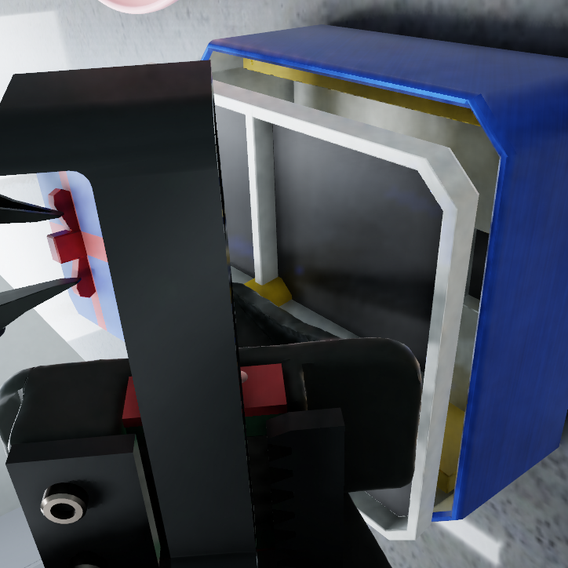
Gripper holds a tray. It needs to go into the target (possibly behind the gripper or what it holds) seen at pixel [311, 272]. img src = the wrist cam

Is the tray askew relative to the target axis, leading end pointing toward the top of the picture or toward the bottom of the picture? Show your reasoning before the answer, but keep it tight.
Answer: Leading end at (283, 289)
10 mm back along its center line: (256, 305)
If it were straight, that would be at (253, 301)
The difference has a component of 4.5 px toward the bottom of the picture
At about 3.71 px/mm, that's 4.5 / 3.71 = 1.2 mm
Its back end leans asin(1.2 / 10) = 7° that way, so its leading end points toward the top of the picture
Answer: up
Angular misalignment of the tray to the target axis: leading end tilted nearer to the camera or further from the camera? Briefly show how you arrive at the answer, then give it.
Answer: If it were straight, the tray would be seen about 59° from end-on
It's seen about 55° from end-on
Its back end leans 59 - 55 = 4° nearer to the camera, so its leading end points further from the camera
Answer: further
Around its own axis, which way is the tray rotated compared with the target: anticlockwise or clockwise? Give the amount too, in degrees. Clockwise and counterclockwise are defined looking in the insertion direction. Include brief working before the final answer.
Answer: Across its leading end, its midline runs from (276, 95) to (287, 430)
Matched to the target, that would run from (267, 92) to (294, 435)
So it's rolled about 3° clockwise
Answer: 3 degrees clockwise
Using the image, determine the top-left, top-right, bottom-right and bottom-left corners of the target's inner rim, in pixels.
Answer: (195, 45), (506, 114), (447, 537), (219, 347)
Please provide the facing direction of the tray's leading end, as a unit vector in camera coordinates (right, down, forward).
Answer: [0.72, -0.39, 0.57]
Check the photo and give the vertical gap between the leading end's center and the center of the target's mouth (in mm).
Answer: 11.8
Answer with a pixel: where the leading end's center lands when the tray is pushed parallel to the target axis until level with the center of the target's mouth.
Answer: (315, 276)
